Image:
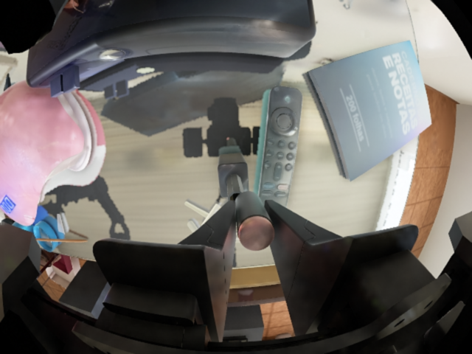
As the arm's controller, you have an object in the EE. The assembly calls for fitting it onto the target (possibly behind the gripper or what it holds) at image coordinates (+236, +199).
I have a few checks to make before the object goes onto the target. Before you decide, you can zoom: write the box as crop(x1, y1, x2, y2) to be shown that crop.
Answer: crop(200, 160, 310, 270)
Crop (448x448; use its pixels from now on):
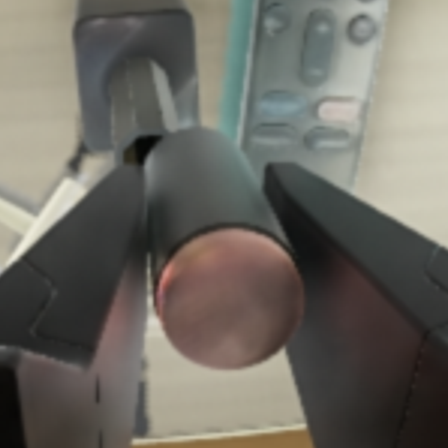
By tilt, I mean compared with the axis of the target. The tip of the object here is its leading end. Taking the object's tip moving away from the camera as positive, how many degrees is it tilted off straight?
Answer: 10°
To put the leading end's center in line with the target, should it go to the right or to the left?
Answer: left
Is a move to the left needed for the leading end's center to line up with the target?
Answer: yes
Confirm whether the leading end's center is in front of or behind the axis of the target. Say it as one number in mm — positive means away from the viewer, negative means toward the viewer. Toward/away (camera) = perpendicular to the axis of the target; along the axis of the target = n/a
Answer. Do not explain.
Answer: -0.6
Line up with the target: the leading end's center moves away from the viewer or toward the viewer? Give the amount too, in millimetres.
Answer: 0.6 mm away
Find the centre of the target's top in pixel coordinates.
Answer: (150, 160)
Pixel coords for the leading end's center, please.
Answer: (196, 178)
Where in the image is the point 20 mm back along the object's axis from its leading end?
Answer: (208, 222)
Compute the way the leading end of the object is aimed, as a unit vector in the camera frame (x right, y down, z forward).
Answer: [-0.02, -0.16, 0.99]
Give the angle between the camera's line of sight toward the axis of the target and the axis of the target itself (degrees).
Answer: 25
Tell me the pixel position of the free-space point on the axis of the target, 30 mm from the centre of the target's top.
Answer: (164, 251)
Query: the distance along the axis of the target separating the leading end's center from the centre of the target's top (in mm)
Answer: 11.7
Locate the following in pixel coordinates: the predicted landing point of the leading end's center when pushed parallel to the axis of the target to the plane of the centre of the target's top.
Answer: (187, 149)
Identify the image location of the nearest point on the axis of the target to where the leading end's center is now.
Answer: (155, 191)
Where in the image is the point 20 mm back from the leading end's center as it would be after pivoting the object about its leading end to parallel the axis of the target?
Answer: (213, 243)
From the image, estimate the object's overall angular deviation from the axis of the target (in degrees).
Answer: 10
